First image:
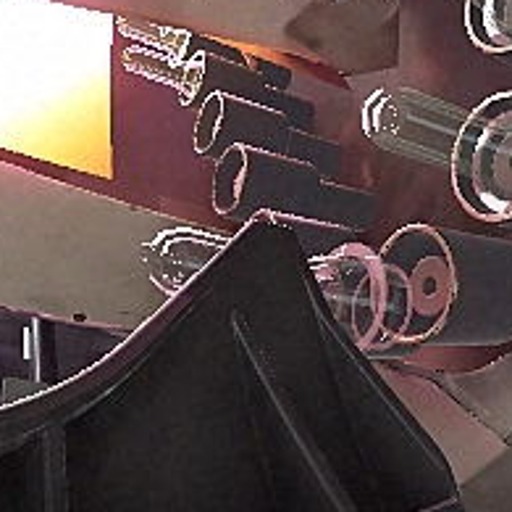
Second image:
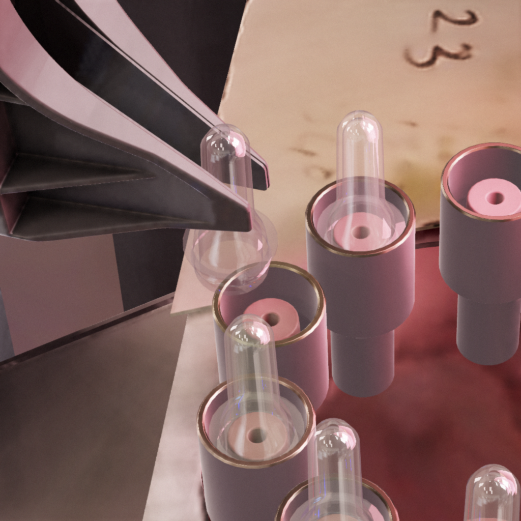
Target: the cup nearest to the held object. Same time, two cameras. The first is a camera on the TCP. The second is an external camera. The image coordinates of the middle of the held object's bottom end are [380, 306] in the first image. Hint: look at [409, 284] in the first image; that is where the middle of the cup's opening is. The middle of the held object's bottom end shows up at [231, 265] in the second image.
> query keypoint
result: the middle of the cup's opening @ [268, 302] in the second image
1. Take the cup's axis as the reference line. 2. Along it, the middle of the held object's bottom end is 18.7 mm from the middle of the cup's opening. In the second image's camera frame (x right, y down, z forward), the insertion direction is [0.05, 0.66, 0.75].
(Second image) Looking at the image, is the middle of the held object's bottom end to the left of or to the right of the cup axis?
left

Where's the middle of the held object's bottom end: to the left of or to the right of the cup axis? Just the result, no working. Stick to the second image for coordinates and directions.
left

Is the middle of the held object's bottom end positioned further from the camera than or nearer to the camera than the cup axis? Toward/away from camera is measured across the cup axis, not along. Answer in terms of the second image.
further

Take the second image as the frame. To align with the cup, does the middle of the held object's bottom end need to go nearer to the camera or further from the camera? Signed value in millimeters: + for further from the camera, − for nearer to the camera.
-1.5

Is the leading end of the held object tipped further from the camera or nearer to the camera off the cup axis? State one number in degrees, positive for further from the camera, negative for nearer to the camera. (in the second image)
4

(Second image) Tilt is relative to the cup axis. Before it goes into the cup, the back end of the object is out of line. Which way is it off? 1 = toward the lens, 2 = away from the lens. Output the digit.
1

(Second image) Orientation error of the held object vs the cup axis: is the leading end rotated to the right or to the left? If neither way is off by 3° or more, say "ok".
ok
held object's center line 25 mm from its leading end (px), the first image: [308, 293]
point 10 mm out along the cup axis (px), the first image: [385, 281]
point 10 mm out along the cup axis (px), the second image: [267, 283]
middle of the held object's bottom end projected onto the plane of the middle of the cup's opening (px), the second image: [234, 301]
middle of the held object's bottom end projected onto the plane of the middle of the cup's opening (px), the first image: [426, 310]

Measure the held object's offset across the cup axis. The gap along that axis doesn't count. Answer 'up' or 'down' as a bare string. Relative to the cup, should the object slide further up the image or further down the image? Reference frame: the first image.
up

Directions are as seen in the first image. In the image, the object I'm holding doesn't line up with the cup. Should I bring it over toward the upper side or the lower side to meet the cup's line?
upper
